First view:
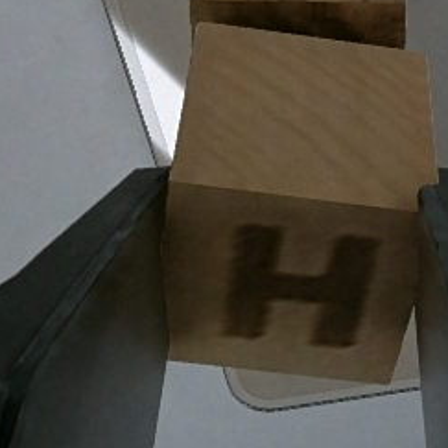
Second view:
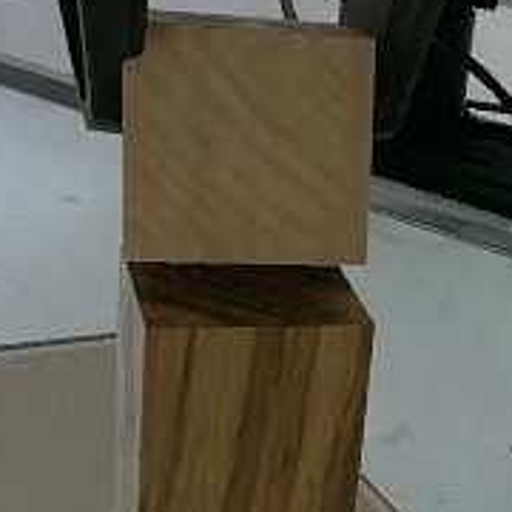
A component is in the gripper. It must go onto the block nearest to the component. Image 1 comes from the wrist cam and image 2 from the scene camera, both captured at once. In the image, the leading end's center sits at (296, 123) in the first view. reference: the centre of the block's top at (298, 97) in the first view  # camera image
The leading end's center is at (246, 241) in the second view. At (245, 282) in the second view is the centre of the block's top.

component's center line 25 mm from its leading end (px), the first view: (289, 262)
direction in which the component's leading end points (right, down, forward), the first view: [0.01, -0.58, 0.82]
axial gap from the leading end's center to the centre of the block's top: 5.7 mm
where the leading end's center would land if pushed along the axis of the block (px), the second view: (243, 279)
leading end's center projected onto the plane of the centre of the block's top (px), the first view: (298, 102)
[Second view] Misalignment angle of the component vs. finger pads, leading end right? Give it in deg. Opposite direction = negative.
0
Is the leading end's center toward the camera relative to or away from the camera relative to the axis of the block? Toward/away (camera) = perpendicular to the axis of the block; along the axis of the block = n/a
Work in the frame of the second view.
away
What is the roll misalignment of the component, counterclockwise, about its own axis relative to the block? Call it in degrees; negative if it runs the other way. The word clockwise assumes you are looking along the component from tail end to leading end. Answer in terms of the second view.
-9
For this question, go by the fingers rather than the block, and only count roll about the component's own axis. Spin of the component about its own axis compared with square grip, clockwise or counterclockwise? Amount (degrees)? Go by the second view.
clockwise, 9°
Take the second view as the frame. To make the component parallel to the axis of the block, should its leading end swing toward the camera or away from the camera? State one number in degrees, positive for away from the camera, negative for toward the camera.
10
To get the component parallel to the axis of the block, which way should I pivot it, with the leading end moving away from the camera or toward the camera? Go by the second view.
away
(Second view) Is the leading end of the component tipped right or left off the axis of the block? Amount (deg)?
right, 3°
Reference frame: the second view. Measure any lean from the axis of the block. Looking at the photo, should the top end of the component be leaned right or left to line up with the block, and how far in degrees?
Right, 3°
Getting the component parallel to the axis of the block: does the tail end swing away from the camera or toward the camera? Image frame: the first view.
toward
